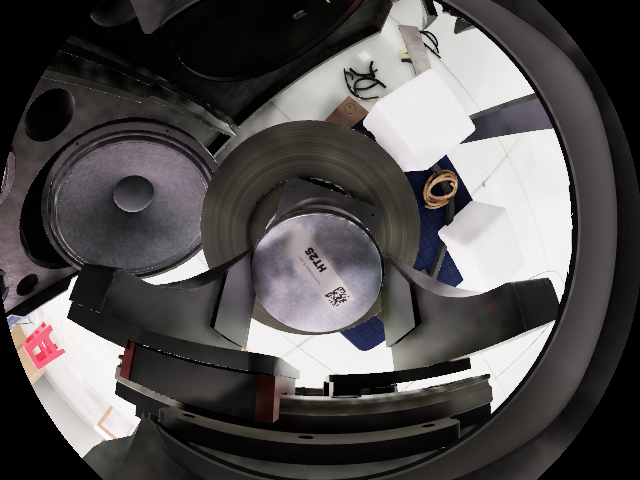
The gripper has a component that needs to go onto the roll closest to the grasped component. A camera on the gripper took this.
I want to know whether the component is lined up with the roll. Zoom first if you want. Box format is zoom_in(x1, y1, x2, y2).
zoom_in(150, 0, 540, 390)
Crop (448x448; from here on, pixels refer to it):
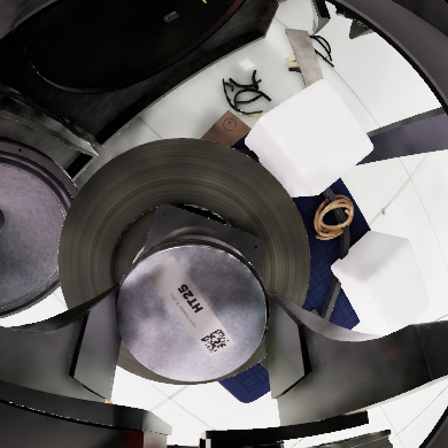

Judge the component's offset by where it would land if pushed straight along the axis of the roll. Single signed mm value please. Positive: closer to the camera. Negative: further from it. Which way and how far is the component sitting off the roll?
7

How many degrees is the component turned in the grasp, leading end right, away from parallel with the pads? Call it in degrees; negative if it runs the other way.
1.0

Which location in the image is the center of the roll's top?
[179, 276]

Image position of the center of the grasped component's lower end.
[195, 273]

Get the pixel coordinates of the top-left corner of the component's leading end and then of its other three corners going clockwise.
[159, 201], [268, 240], [226, 336], [128, 304]

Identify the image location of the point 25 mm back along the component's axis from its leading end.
[194, 283]

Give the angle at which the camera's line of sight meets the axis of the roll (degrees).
16.1

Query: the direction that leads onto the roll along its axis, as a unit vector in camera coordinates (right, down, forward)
[0.02, -0.26, 0.97]

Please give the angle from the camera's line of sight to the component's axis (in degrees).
16.0

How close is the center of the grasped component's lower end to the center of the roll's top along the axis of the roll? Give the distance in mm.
Unclear from this far: about 0 to 15 mm. A closer look would settle it.

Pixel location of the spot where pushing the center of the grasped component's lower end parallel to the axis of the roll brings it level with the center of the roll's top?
[195, 271]
